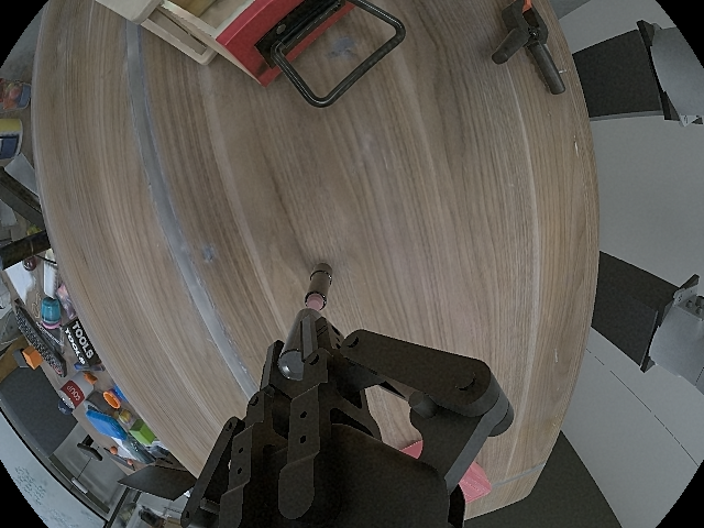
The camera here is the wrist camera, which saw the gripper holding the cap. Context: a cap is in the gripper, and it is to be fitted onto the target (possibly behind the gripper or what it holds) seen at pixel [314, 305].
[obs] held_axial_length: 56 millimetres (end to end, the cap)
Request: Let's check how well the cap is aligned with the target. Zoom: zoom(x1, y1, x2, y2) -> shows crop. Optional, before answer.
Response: zoom(250, 260, 370, 380)
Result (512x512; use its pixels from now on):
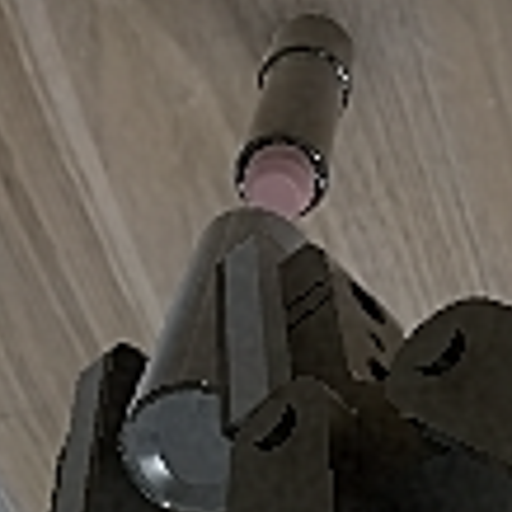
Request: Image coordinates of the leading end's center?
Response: (253, 263)
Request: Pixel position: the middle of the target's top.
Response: (275, 196)
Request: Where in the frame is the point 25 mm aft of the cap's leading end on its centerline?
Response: (233, 334)
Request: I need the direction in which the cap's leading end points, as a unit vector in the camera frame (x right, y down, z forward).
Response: [-0.04, -0.19, 0.98]
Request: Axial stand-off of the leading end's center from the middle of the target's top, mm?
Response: 13.1 mm
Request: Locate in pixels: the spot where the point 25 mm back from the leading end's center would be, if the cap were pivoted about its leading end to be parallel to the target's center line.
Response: (230, 353)
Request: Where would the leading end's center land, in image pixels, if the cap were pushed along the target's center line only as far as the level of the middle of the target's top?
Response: (263, 224)
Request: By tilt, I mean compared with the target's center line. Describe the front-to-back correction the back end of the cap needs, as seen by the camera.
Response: Leaning away from the camera
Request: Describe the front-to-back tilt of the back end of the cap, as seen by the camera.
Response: Leaning toward the camera
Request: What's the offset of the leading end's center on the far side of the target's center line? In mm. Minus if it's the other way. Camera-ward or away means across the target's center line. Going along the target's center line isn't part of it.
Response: 5.7
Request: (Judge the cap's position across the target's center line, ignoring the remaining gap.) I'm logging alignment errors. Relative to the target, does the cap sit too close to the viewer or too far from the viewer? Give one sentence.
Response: It sits too far from the viewer.
